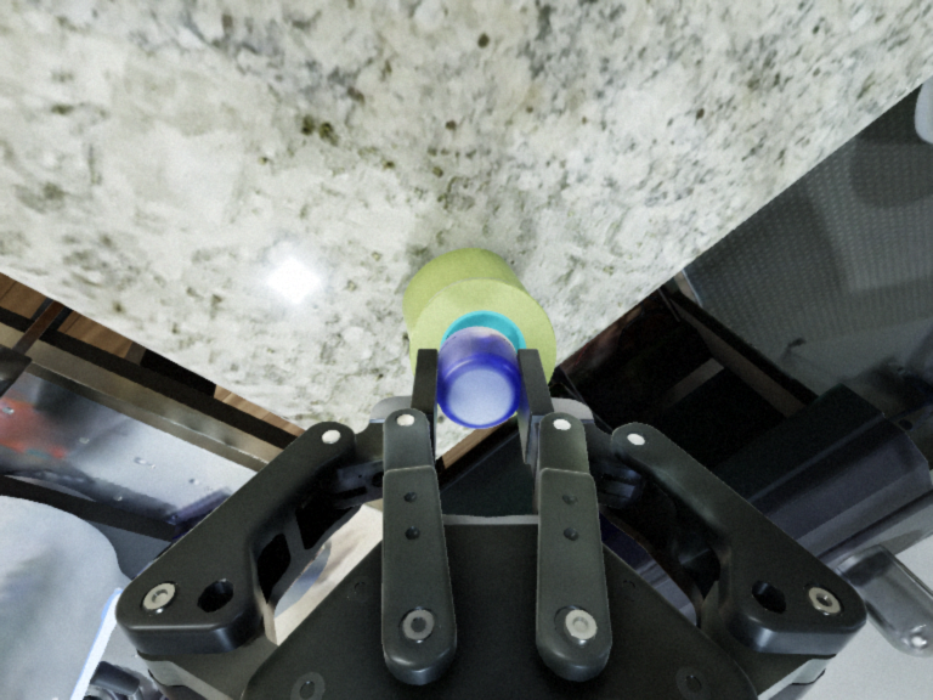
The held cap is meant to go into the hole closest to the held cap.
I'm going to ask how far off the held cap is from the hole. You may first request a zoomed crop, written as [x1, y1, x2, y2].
[400, 260, 550, 410]
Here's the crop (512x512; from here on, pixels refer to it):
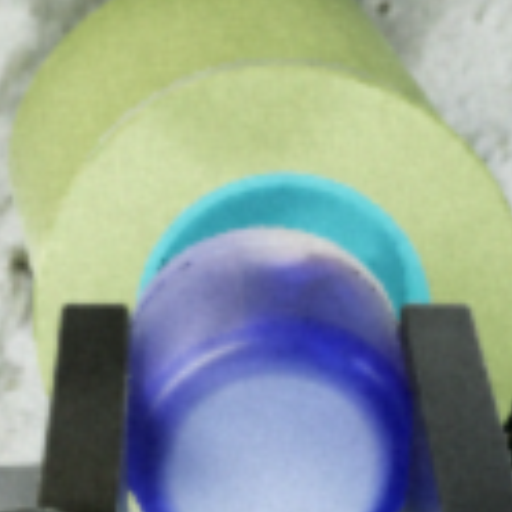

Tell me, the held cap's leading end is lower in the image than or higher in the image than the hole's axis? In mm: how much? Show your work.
Leading end at [262, 354], hole at [283, 321]
Gap along the axis ≈ 29.0 mm
Pushed straight in, it lands at [256, 298]
Its miss has a component of 22.8 px up in the image
Scale that way ≈ 7.61 px/mm
Offset = 22.8 / 7.61 = 3.0 mm
Final answer: 3.0 mm higher

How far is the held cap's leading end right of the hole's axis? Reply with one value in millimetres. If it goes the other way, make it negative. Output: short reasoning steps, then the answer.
Leading end at [262, 354], hole at [283, 321]
Gap along the axis ≈ 29.0 mm
Pushed straight in, it lands at [256, 298]
Its miss has a component of 27.4 px left
Scale that way ≈ 7.74 px/mm
Offset = 27.4 / 7.74 = 3.5 mm
Final answer: -3.5

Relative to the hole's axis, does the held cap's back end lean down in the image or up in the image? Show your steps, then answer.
Leading end at [262, 354]
20 mm back along its center line: [271, 448]
If it were straight, that would be at [267, 404]
The difference has a component of 45.8 px down in the image
At about 9.73 px/mm, that's 45.8 / 9.73 = 4.7 mm
Its back end leans asin(4.7 / 20) = 14° that way, so its leading end points up in the image
Final answer: Down
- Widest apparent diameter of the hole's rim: 273 px
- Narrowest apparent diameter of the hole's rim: 265 px
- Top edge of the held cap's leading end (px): [264, 225]
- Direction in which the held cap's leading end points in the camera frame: [-0.03, -0.44, 0.90]
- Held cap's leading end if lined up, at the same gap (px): [293, 380]
